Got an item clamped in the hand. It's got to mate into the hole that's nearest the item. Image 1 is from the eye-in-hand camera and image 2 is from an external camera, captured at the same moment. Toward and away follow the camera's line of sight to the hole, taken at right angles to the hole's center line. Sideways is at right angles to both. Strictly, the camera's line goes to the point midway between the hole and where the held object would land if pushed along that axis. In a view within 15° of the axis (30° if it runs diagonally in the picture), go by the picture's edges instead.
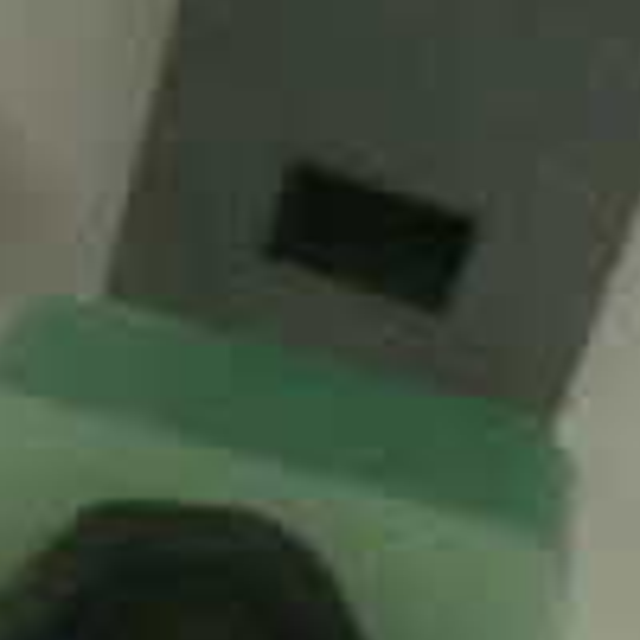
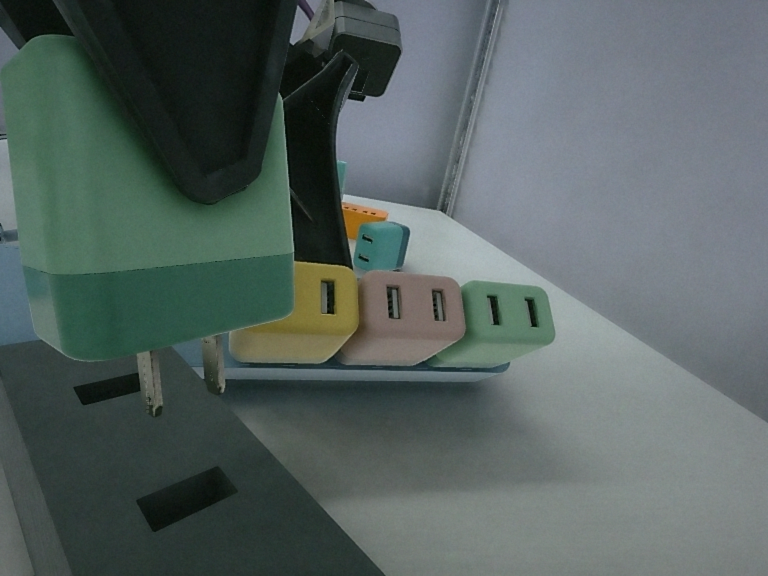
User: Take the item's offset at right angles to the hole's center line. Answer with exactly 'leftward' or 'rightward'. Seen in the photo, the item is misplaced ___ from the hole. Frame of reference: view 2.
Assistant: leftward

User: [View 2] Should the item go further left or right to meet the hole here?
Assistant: right

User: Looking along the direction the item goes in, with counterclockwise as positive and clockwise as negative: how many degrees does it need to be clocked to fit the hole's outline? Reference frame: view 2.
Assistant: -3°

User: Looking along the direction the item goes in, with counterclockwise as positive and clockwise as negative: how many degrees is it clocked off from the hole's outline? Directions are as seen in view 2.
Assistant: 3°

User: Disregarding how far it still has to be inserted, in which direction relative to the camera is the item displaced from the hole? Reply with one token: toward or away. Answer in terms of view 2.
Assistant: away

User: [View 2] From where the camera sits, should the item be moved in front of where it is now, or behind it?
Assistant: in front

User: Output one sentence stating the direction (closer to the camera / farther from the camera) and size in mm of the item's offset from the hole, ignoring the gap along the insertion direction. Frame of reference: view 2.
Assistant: The item is 6.3 mm farther from the camera.

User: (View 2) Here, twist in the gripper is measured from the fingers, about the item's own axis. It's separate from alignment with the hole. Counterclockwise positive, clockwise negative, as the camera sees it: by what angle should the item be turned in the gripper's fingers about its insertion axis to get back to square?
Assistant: -9°

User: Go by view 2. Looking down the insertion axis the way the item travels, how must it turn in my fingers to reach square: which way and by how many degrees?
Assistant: Clockwise, 9 degrees

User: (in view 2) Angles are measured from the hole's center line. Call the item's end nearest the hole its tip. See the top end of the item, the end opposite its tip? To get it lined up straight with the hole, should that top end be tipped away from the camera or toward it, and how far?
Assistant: Toward the camera, 12 degrees.

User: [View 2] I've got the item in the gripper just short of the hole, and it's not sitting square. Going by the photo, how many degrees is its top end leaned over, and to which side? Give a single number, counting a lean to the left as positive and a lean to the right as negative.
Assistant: 8°

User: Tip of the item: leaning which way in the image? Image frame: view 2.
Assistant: Right
